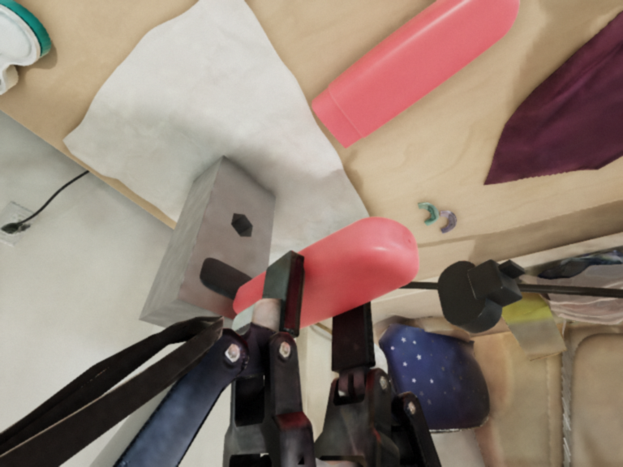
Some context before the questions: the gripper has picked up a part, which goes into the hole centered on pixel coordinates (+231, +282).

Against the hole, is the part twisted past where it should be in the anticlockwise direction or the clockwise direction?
clockwise

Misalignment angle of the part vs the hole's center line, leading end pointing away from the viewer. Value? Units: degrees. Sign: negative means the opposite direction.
12

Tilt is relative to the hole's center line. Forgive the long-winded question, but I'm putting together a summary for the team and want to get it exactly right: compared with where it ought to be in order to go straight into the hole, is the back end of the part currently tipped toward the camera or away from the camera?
Toward

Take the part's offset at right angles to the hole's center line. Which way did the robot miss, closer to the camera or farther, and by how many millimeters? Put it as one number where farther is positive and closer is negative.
+5.9 mm

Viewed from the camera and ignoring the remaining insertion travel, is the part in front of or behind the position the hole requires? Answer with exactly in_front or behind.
behind

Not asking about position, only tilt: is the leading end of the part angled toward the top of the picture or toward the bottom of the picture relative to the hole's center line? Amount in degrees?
4 degrees down

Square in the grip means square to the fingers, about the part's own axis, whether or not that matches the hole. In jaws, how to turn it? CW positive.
-4°

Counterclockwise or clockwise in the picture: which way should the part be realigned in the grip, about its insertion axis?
counterclockwise

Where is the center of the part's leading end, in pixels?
[264, 310]

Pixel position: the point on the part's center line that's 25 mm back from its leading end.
[287, 299]

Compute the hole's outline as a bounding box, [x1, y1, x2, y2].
[199, 257, 257, 305]

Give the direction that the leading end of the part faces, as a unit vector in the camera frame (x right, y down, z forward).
[-0.63, 0.43, 0.64]

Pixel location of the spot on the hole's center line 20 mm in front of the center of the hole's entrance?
[252, 271]

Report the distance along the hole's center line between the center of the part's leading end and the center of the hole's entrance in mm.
11.7 mm

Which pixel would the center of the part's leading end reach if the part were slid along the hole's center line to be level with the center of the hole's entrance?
[252, 315]

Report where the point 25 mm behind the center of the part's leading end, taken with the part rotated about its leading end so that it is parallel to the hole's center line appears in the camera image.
[294, 298]
